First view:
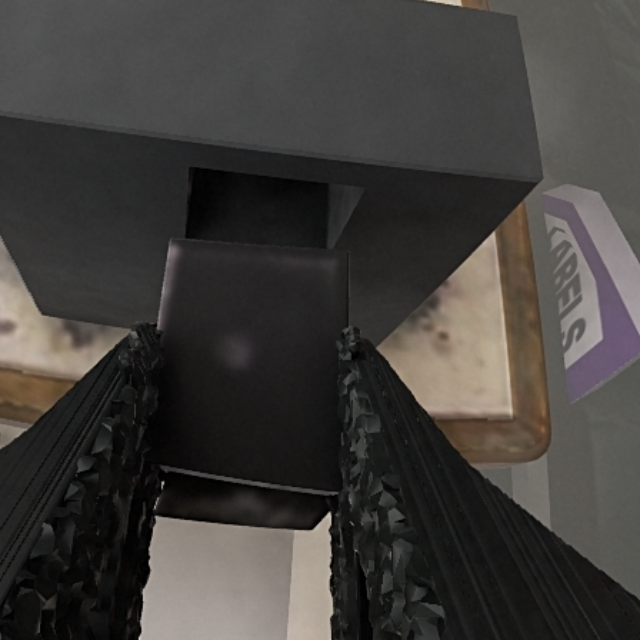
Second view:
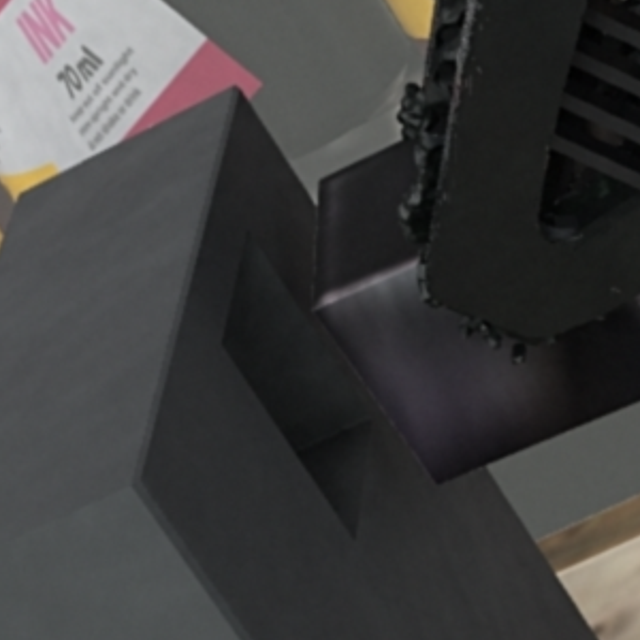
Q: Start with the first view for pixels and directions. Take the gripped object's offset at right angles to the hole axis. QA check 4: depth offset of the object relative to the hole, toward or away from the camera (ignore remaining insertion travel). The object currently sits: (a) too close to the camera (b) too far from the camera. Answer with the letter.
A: a
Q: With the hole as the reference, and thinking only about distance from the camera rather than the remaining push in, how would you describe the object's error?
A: Closer to the camera than the target
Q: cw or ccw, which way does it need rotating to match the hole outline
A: cw
